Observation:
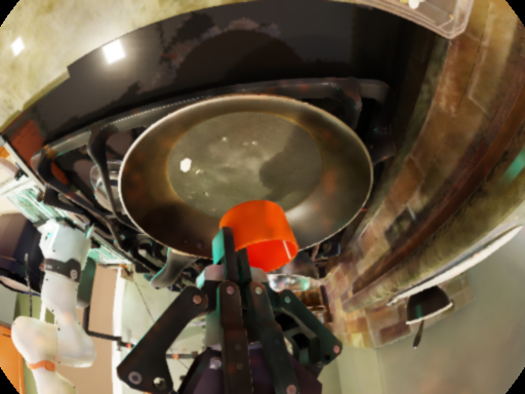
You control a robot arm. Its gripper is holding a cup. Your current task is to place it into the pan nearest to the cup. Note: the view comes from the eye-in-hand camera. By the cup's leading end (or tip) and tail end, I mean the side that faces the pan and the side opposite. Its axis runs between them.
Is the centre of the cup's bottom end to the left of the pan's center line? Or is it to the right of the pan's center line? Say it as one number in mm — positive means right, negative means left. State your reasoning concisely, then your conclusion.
Leading end at [251, 219], pan at [247, 215]
Gap along the axis ≈ 4.5 mm
Pushed straight in, it lands at [251, 214]
Its miss has a component of 4.0 px right
Scale that way ≈ 1.27 px/mm
Offset = 4.0 / 1.27 = 3.1 mm
=> 3.1

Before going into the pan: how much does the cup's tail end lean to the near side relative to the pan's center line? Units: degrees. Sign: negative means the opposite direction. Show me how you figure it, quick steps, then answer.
If it were straight, the cup would be seen about 59° from end-on
It's seen about 54° from end-on
Its tail end leans 59 - 54 = 5° to the near side, so its leading end points to the far side
=> 5

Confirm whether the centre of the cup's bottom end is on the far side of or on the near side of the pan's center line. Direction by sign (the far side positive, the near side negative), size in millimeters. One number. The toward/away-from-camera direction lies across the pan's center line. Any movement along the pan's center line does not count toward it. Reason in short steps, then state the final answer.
Leading end at [251, 219], pan at [247, 215]
Gap along the axis ≈ 4.5 mm
Pushed straight in, it lands at [251, 214]
Its miss has a component of 0.3 px to the near side
Scale that way ≈ 0.67 px/mm
Offset = 0.3 / 0.67 = 0.4 mm
=> -0.4

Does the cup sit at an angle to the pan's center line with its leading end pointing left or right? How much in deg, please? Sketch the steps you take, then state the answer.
Leading end at [251, 219]
30 mm back along its center line: [260, 253]
If it were straight, that would be at [254, 255]
The difference has a component of 5.8 px right
At about 1.42 px/mm, that's 5.8 / 1.42 = 4.1 mm
Its tail end leans asin(4.1 / 30) = 8° that way, so its leading end points left
=> Left, 8 degrees

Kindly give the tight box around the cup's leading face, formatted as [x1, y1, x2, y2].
[220, 198, 281, 237]

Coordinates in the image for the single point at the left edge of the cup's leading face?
[220, 225]

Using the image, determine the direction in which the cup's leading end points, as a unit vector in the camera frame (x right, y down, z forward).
[-0.24, -0.72, 0.65]

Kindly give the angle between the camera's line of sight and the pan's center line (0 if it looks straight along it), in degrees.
58 degrees
